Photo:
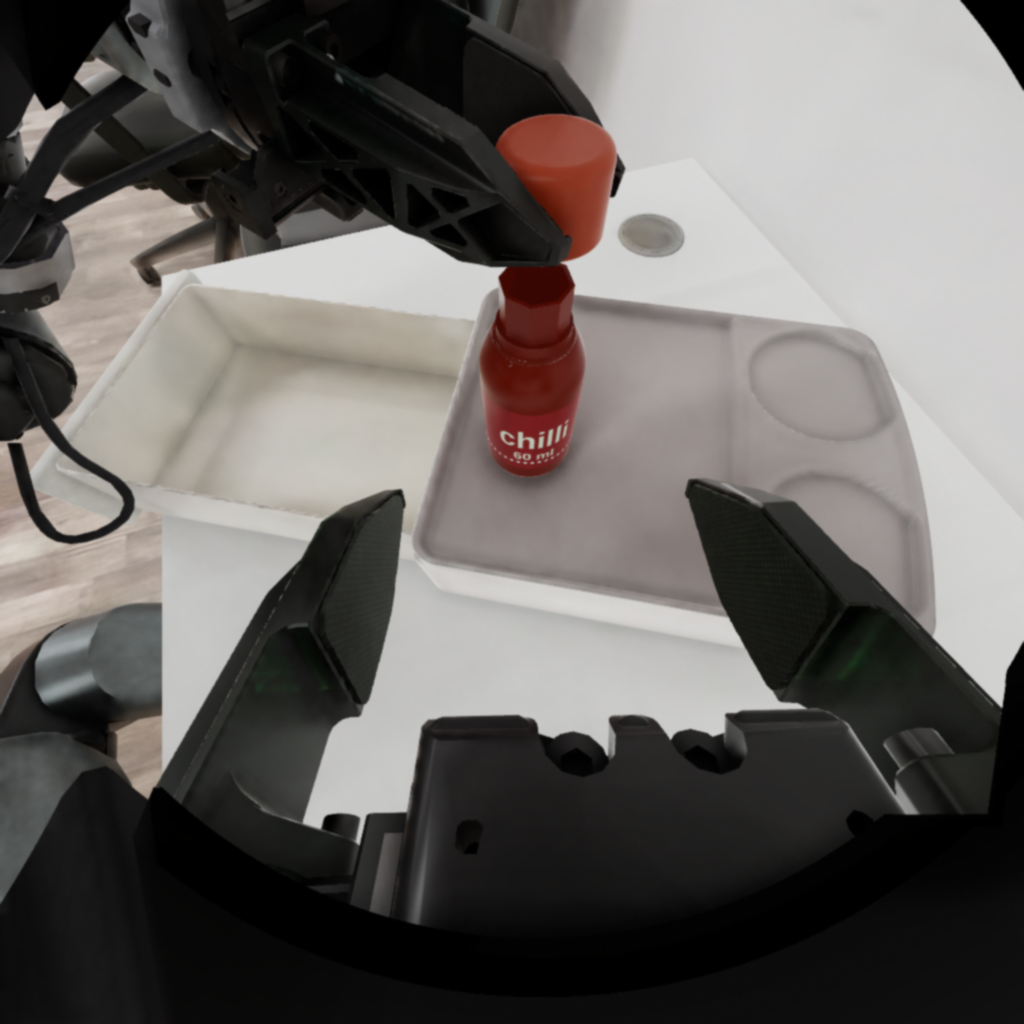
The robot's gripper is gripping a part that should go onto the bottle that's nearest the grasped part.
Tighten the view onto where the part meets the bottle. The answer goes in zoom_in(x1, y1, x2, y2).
zoom_in(400, 110, 680, 390)
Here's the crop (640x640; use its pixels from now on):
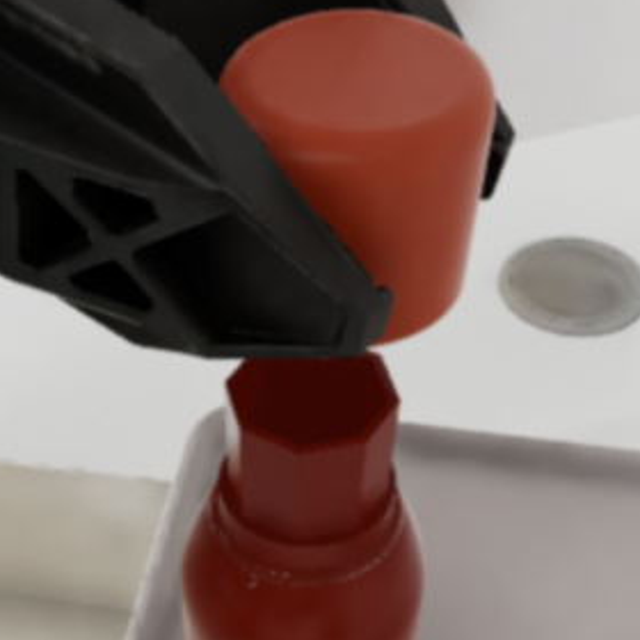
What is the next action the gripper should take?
Shift the part 3.0 mm left. Then push it straight on.
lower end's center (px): [343, 272]
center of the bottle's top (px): [312, 391]
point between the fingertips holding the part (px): [444, 256]
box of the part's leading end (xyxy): [222, 201, 464, 350]
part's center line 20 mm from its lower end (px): [356, 73]
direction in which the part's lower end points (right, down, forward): [0.01, 0.42, 0.91]
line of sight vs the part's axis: 60°
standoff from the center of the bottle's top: 16.0 mm
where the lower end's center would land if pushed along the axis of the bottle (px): [334, 389]
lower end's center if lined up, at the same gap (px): [318, 275]
